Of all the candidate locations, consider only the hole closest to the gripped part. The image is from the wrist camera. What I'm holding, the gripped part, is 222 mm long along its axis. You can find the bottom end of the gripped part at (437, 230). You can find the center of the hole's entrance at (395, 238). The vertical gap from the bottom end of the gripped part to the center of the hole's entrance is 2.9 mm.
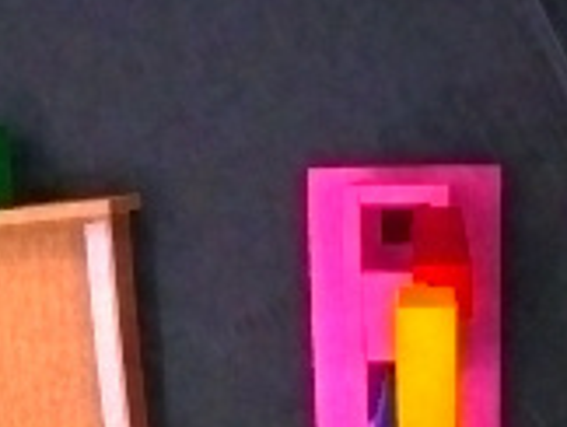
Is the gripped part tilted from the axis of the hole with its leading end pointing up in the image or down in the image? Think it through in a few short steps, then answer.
Leading end at (437, 230)
50 mm back along its center line: (441, 280)
If it were straight, that would be at (437, 245)
The difference has a component of 35.1 px down in the image
At about 3.78 px/mm, that's 35.1 / 3.78 = 9.3 mm
Its rear end leans asin(9.3 / 50) = 11° that way, so its leading end points up in the image
Answer: up
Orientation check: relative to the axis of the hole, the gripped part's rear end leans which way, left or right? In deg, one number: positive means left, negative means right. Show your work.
Leading end at (437, 230)
50 mm back along its center line: (441, 280)
If it were straight, that would be at (437, 245)
The difference has a component of 3.4 px right
At about 3.84 px/mm, that's 3.4 / 3.84 = 0.9 mm
Its rear end leans asin(0.9 / 50) = 1° that way, so its leading end points left
Answer: -1
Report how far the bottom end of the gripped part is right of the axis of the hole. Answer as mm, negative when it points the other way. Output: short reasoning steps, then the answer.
Leading end at (437, 230), hole at (395, 238)
Gap along the axis ≈ 2.9 mm
Pushed straight in, it lands at (437, 229)
Its miss has a component of 41.6 px right
Scale that way ≈ 3.18 px/mm
Offset = 41.6 / 3.18 = 13.1 mm
Answer: 13.1
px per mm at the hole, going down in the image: 3.1
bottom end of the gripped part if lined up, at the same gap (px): (395, 239)
